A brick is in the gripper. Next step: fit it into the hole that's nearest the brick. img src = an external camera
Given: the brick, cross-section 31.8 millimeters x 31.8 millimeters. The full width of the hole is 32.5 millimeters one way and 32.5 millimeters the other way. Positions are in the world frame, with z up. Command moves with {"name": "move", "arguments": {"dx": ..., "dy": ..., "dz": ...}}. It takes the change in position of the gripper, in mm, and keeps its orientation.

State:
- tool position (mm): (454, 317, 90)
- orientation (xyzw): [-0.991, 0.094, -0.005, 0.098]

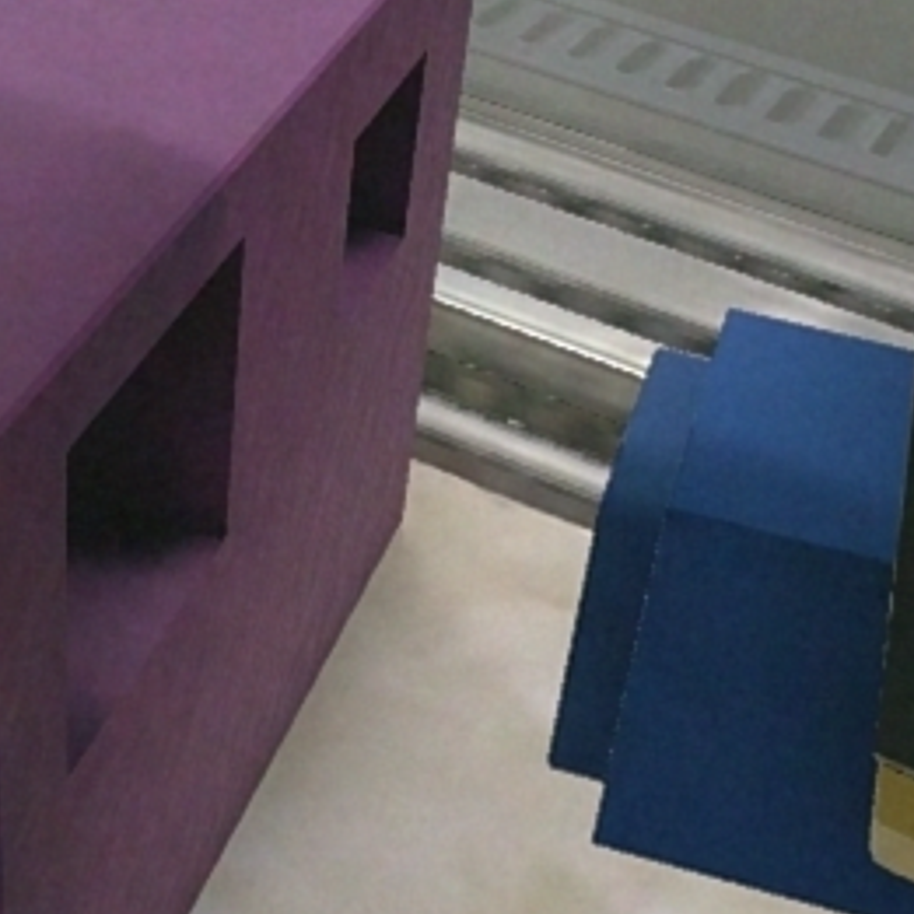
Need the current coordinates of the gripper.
(454, 317, 90)
